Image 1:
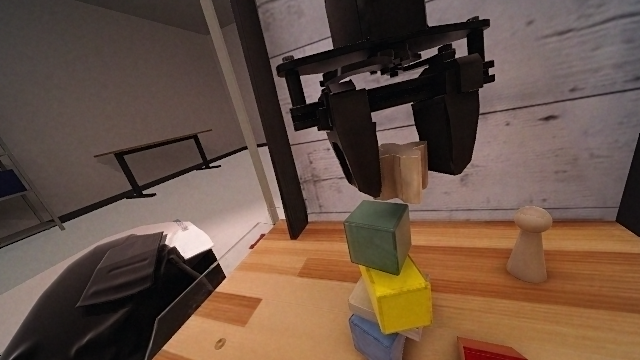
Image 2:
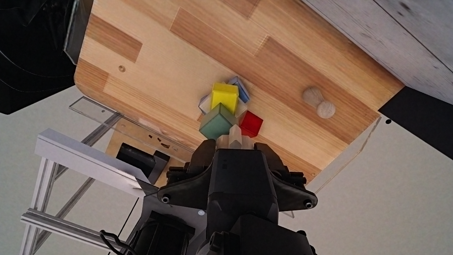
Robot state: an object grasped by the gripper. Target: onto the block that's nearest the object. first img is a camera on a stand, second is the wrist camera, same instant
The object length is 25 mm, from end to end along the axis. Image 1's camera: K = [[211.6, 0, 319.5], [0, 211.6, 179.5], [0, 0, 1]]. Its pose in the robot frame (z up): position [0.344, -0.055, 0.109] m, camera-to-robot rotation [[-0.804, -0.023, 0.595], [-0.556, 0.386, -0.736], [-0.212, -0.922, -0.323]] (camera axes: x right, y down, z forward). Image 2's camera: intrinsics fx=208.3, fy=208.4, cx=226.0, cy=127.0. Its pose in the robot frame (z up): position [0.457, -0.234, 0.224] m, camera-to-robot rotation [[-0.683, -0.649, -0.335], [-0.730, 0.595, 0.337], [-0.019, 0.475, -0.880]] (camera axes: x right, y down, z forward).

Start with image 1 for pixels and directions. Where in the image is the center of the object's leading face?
[400, 191]

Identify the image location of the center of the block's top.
[375, 212]

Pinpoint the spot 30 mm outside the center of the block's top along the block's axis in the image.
[368, 163]

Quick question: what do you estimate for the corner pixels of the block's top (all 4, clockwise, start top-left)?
[362, 198], [408, 202], [394, 230], [341, 221]

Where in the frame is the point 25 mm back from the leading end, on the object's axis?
[397, 148]

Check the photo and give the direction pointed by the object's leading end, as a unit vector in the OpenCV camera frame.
[0.22, 0.91, 0.36]

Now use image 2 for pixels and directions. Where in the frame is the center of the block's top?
[219, 132]

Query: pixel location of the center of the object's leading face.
[234, 139]

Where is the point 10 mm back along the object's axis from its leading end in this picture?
[234, 145]

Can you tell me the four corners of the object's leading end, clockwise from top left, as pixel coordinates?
[216, 138], [235, 123], [253, 140], [233, 154]

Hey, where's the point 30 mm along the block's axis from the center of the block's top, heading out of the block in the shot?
[217, 149]

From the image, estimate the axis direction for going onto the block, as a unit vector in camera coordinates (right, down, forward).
[0.02, -0.47, 0.88]

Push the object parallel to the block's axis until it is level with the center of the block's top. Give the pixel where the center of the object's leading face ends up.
[234, 134]

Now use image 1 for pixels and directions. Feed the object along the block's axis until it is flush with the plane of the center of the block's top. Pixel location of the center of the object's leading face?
[402, 206]

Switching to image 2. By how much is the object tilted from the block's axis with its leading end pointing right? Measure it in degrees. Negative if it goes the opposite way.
1

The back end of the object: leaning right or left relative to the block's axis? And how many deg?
Left, 1°

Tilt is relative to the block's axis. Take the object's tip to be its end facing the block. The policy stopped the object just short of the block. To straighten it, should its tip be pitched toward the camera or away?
Its tip should be pitched away from the camera.

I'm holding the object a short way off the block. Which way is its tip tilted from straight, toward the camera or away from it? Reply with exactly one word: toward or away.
toward

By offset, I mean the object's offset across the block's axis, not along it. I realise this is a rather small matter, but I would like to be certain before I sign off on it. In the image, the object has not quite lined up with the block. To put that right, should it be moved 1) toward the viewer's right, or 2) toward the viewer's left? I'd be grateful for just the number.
2

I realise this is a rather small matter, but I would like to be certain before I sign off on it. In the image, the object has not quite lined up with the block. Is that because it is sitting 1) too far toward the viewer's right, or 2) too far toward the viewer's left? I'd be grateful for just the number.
1

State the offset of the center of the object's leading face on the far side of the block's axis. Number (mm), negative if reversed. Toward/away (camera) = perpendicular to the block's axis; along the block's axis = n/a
2.0
